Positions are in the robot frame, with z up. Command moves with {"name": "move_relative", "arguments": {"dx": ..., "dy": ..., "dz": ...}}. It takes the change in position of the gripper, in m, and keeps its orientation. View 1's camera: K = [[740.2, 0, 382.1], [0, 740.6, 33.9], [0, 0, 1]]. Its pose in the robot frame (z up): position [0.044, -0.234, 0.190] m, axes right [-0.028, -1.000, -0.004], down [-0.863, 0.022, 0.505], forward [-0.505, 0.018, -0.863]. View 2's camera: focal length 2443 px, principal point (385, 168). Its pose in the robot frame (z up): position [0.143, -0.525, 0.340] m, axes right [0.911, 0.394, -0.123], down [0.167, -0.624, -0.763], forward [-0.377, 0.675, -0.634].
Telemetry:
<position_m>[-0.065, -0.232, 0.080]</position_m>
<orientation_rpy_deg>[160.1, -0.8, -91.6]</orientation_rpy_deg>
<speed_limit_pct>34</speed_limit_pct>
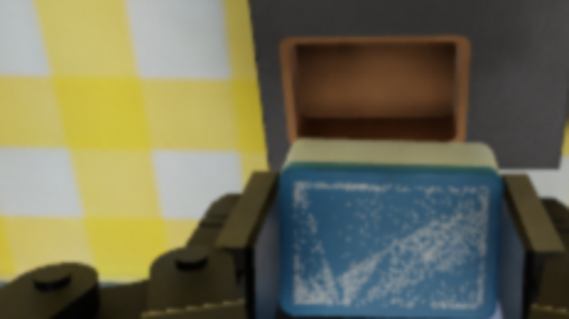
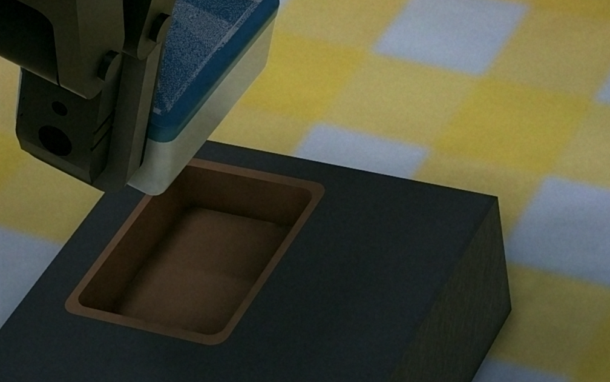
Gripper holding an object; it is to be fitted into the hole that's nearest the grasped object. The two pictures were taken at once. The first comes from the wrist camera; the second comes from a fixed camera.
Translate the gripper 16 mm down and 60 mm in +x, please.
{"name": "move_relative", "arguments": {"dx": 0.060, "dy": 0.000, "dz": -0.016}}
